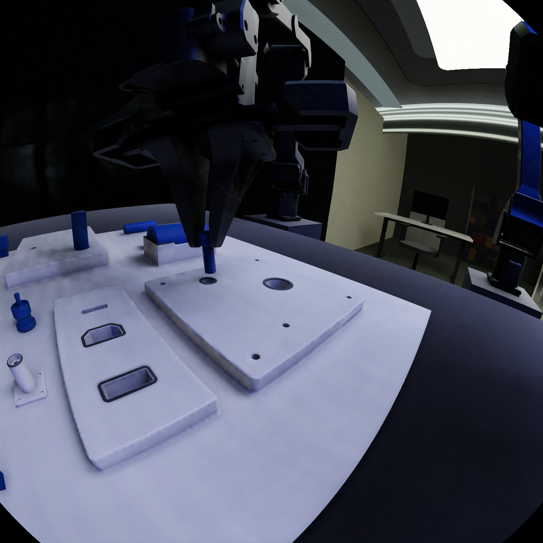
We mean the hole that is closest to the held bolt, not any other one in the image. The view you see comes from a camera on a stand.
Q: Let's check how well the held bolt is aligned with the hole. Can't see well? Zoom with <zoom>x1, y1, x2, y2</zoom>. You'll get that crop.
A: <zoom>160, 210, 260, 310</zoom>
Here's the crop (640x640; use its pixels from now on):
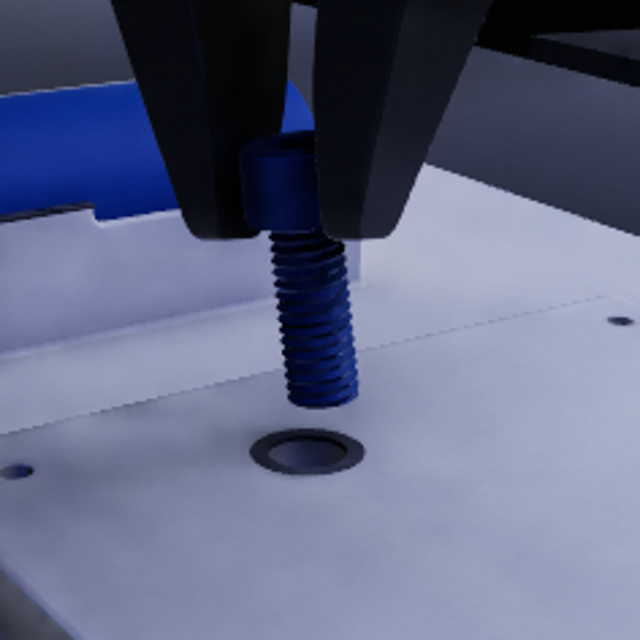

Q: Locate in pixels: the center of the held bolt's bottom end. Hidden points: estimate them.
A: (324, 396)

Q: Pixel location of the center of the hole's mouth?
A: (307, 451)

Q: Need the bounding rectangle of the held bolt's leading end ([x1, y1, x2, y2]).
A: [287, 383, 360, 410]

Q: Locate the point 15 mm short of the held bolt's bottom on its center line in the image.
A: (309, 265)

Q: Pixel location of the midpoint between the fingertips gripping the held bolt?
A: (306, 239)

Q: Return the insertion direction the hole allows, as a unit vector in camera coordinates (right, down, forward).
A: [-0.10, 0.93, 0.35]

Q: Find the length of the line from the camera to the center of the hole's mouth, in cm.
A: 17.2 cm

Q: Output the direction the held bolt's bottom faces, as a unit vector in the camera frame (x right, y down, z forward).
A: [0.02, 0.93, 0.37]

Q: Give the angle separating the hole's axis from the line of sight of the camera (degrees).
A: 66.3

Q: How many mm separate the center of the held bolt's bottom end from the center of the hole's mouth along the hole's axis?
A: 5.1 mm

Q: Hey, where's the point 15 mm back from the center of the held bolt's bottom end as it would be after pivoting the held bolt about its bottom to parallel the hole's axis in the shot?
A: (326, 265)

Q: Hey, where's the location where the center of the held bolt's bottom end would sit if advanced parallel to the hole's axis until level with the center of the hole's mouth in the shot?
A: (323, 439)

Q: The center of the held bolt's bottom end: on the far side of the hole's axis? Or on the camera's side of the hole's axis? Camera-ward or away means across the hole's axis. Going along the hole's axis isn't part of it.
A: Far side

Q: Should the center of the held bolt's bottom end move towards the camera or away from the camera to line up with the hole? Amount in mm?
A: 3.3 mm towards

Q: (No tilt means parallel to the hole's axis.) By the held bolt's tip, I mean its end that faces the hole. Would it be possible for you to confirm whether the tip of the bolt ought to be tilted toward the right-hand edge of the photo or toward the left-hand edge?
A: It ought to be tilted toward the left-hand edge.

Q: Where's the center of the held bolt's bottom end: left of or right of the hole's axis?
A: Right
